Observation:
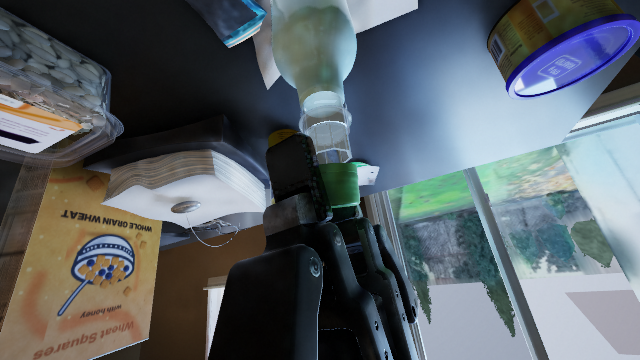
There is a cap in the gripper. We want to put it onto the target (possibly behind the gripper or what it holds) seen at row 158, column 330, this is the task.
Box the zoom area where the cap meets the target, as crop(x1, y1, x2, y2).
crop(290, 110, 390, 210)
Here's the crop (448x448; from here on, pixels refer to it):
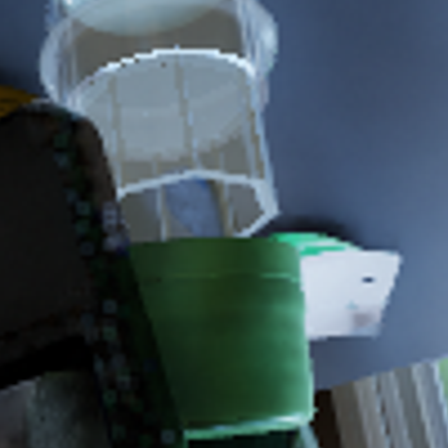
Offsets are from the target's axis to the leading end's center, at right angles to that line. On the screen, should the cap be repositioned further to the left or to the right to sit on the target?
It should be repositioned further to the right.
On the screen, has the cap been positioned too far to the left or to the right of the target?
It has been positioned too far to the left.
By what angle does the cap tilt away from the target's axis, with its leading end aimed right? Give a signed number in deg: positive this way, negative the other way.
2
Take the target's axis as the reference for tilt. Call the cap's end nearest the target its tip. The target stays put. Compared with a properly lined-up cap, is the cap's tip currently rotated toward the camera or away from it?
The tip is rotated 12° toward the camera.
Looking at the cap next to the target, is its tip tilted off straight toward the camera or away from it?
Its tip is tilted off toward the camera.
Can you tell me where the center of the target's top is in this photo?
(181, 218)
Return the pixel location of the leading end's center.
(172, 266)
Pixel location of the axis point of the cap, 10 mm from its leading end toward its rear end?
(181, 363)
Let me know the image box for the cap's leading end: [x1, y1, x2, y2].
[45, 235, 299, 290]
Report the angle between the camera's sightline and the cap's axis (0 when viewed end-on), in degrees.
79
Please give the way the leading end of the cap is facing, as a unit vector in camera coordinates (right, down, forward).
[-0.09, -0.98, 0.15]
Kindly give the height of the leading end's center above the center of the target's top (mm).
5.3
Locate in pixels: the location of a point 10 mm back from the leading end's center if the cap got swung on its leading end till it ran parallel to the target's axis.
(185, 358)
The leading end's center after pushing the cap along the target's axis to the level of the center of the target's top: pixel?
(165, 219)
